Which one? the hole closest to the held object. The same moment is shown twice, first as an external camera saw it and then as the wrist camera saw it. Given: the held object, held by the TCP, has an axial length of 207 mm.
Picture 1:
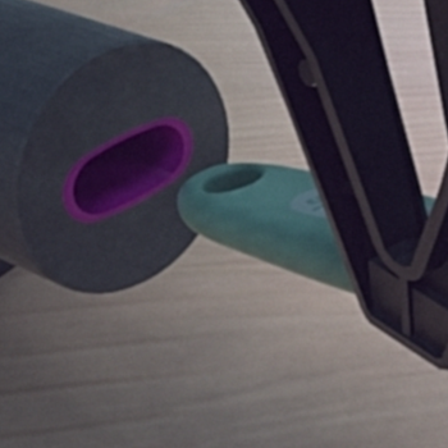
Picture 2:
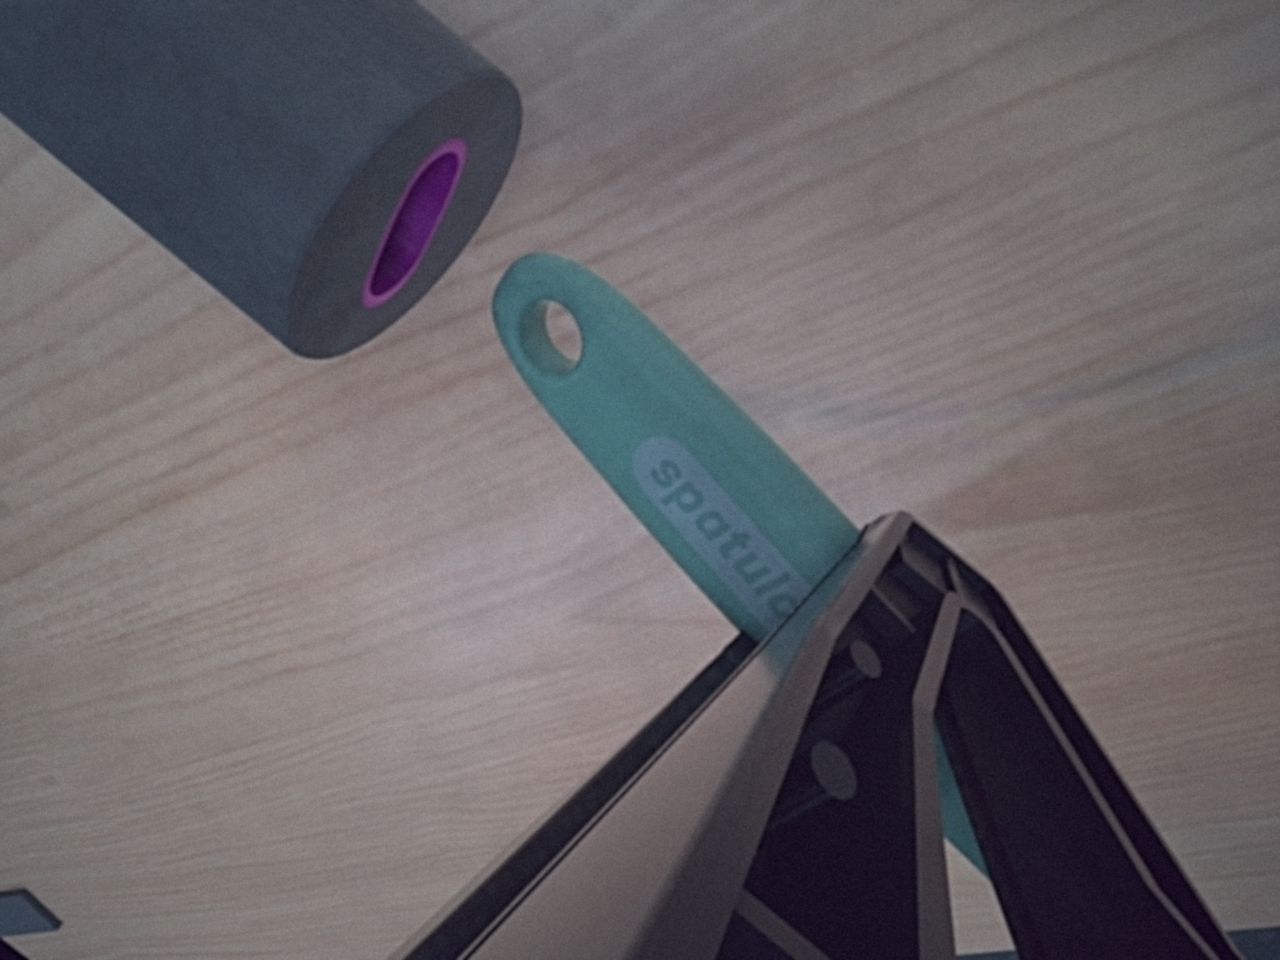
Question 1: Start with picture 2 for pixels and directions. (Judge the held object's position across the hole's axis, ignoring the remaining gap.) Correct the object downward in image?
Yes
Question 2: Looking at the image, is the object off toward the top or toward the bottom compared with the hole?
It's off toward the top of the image.
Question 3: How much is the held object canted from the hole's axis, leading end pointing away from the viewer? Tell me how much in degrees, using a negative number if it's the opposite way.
4.1
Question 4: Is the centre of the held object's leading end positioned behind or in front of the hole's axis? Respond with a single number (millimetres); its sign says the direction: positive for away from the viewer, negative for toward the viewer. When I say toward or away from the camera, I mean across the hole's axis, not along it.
0
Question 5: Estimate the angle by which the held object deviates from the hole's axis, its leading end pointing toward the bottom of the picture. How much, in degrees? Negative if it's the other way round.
-7.4
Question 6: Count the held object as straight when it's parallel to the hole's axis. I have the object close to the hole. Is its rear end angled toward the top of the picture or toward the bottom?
Bottom
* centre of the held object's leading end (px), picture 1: [198, 188]
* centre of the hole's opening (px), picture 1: [130, 168]
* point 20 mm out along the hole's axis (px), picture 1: [234, 208]
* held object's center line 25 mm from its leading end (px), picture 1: [322, 223]
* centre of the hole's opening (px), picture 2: [413, 227]
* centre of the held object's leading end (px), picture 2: [507, 272]
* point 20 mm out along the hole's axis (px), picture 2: [565, 352]
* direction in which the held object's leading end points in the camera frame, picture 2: [-0.68, -0.73, 0.06]
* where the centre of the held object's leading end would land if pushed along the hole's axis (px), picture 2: [427, 206]
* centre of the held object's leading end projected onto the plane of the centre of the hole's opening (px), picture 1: [145, 168]
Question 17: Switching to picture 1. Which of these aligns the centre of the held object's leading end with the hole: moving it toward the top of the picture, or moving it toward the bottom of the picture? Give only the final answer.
down
